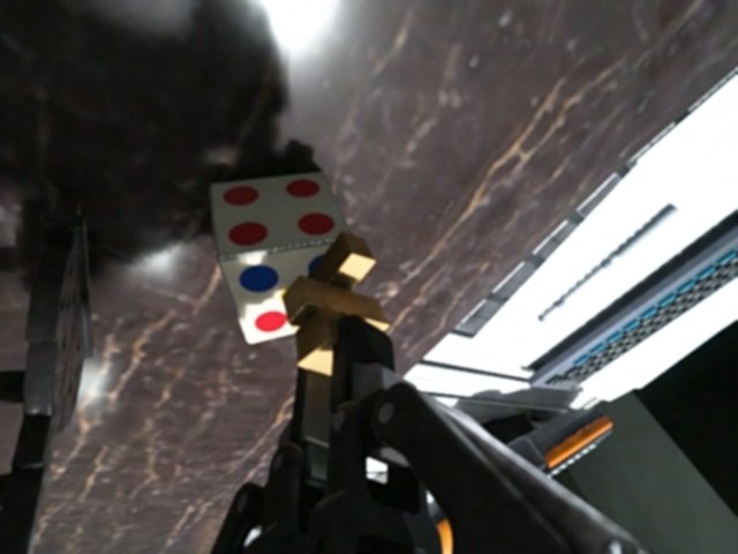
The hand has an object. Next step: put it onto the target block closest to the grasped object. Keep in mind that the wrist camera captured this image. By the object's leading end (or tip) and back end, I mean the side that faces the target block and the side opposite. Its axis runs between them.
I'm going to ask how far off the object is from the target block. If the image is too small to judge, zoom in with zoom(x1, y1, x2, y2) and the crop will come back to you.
zoom(230, 240, 410, 420)
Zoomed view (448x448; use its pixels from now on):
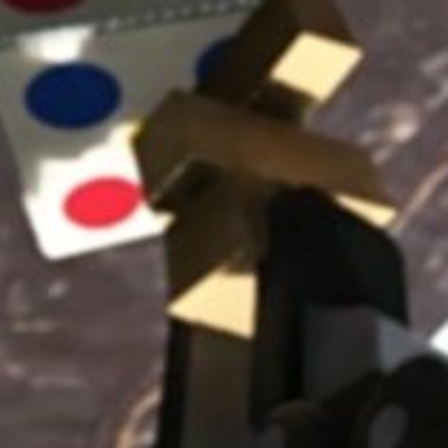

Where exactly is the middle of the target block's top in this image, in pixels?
x=277, y=212

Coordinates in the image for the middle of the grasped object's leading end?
x=281, y=236

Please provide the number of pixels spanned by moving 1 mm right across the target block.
6.4

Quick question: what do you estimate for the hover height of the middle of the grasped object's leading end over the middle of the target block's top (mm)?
3 mm

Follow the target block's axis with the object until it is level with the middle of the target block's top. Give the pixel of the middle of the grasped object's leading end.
x=276, y=222

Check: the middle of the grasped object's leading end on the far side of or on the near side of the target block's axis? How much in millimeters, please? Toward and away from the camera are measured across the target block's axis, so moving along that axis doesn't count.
far side, 2 mm

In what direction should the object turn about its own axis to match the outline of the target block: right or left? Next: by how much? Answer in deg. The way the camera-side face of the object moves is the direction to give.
left, 10°

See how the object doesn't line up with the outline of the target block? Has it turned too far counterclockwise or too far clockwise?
clockwise

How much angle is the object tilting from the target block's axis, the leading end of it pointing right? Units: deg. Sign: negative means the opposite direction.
7

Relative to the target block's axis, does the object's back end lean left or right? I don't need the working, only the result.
left
